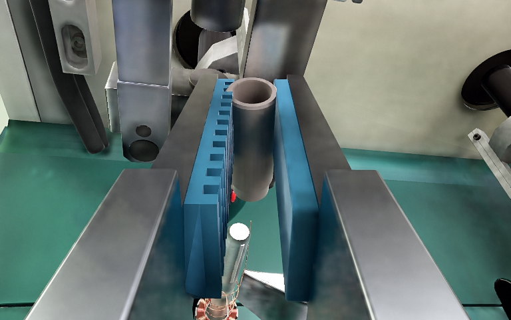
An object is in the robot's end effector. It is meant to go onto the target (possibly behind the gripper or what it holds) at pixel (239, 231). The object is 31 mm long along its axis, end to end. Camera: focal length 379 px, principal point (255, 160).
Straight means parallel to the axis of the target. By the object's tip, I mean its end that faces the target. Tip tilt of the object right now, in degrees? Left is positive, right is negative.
-9°
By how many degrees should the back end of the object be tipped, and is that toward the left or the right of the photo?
9°, toward the right.
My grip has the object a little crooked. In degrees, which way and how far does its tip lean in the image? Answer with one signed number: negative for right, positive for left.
-9°
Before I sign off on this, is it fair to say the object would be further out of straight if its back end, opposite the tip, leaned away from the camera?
No
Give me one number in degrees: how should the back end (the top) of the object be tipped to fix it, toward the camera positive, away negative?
-2°
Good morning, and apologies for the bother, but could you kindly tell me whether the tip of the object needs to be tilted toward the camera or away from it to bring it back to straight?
Toward
